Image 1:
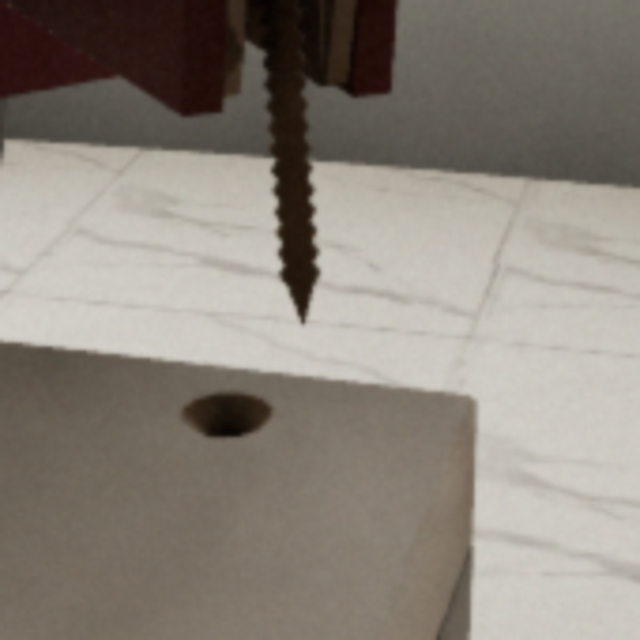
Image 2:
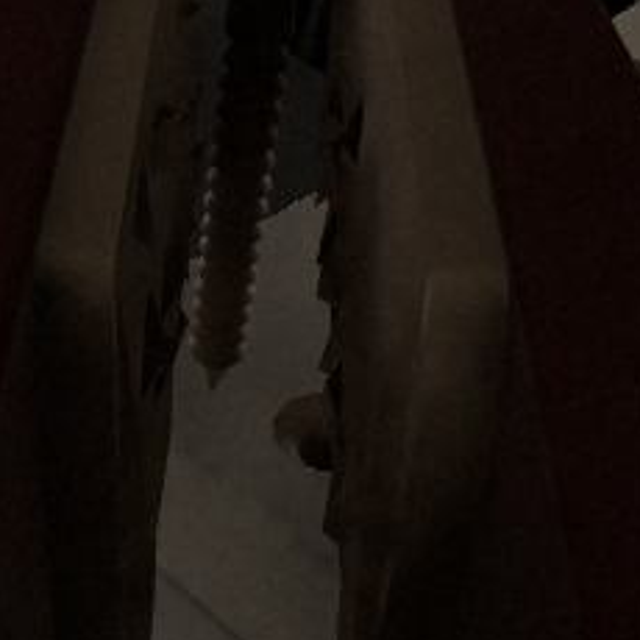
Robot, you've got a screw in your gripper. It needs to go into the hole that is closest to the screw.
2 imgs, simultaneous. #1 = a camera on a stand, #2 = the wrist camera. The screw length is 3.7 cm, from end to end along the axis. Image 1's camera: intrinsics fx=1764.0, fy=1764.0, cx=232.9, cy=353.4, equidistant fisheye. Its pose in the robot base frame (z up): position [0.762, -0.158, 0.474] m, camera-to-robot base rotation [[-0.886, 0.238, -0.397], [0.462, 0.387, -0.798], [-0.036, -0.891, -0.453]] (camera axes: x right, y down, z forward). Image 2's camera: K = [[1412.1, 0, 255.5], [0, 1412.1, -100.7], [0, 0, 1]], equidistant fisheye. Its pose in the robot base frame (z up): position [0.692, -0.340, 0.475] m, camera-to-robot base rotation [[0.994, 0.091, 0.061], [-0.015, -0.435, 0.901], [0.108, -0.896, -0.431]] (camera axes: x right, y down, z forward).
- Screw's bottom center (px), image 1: [303, 327]
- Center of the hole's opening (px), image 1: [226, 414]
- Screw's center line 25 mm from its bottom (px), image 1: [281, 36]
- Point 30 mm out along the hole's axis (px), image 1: [211, 68]
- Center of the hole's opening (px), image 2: [328, 432]
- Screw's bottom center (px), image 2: [211, 393]
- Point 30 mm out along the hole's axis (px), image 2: [402, 66]
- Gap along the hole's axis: 5 mm
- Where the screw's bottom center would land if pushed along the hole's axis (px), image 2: [204, 444]
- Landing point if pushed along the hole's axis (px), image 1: [304, 381]

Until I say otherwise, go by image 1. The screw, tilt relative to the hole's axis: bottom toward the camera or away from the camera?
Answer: Toward

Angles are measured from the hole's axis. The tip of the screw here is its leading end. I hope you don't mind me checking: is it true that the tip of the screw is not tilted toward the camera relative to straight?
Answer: No

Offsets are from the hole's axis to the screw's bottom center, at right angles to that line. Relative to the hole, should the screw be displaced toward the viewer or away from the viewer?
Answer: Toward the viewer

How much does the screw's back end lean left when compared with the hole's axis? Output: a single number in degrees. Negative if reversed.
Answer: 2.6

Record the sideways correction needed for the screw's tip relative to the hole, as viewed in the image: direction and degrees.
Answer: Left, 2.6°
